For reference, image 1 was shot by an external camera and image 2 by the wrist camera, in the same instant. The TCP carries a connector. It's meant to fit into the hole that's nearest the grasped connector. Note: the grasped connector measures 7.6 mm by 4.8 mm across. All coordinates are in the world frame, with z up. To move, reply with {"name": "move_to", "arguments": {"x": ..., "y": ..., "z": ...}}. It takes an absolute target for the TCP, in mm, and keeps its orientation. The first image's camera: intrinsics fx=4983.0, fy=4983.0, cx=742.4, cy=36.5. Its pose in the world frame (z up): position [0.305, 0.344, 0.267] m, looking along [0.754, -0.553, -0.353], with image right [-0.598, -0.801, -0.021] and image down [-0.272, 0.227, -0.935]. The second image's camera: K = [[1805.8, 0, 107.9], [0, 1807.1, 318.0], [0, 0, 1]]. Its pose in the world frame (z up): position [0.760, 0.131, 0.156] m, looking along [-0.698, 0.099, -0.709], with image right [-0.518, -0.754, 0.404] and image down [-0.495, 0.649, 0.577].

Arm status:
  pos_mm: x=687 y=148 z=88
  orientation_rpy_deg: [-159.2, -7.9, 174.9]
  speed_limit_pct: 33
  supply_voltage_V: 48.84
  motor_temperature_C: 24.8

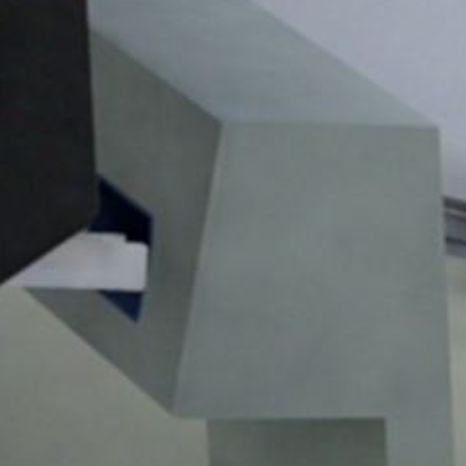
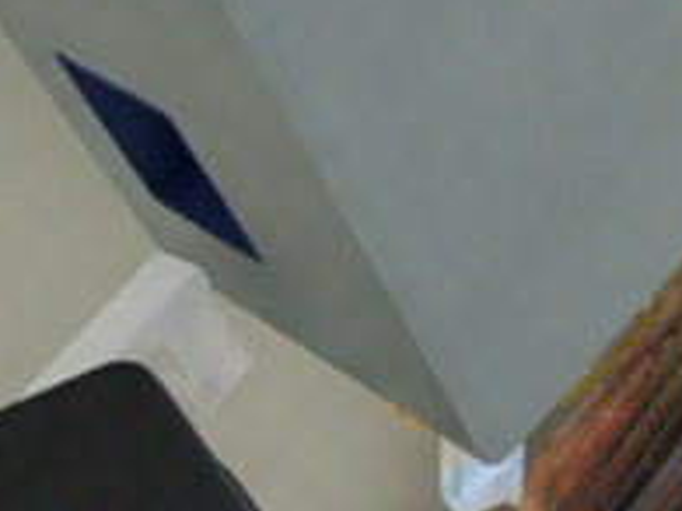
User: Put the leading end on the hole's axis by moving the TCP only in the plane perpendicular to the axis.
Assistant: {"name": "move_to", "arguments": {"x": 696, "y": 147, "z": 86}}

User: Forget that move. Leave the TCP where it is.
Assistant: {"name": "move_to", "arguments": {"x": 687, "y": 148, "z": 88}}

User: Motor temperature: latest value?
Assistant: 24.8 C
